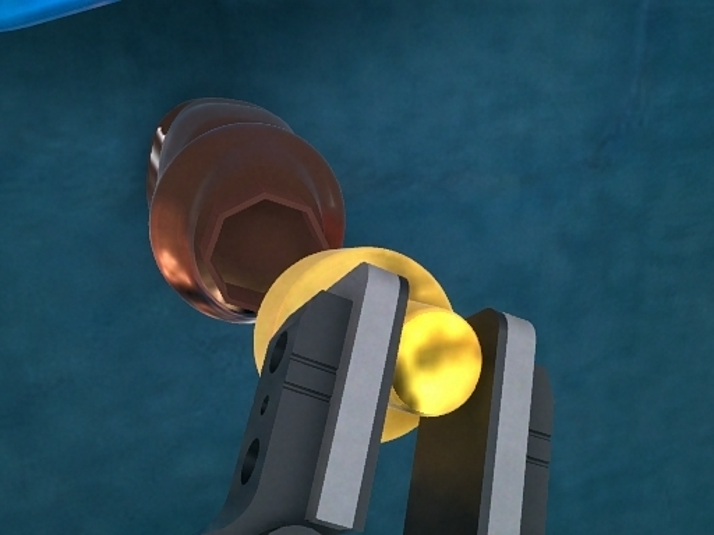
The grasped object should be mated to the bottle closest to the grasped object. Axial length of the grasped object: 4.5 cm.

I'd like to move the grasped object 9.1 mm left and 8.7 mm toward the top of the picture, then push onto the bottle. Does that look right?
No. Tilt the grasped object's rear end 6.0° left and 14.0° toward the bottom of the picture, pivoting on its leading end. Then make that move, and guide it straight on.

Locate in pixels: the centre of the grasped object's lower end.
[339, 338]

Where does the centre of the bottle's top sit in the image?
[267, 256]

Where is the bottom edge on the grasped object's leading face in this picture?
[346, 426]

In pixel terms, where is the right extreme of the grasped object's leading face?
[420, 330]

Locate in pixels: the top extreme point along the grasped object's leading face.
[331, 250]

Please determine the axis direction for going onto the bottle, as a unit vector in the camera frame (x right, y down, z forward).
[-0.24, -0.25, 0.94]

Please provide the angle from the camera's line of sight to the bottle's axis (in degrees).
15.7°

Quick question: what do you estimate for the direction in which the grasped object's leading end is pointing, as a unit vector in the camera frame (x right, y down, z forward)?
[-0.33, 0.00, 0.94]

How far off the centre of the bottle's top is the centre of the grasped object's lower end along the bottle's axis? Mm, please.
35.9 mm

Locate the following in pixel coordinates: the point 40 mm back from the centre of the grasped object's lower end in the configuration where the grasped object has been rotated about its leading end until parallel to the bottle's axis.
[397, 424]

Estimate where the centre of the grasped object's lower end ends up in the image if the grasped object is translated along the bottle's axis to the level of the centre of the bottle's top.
[306, 289]
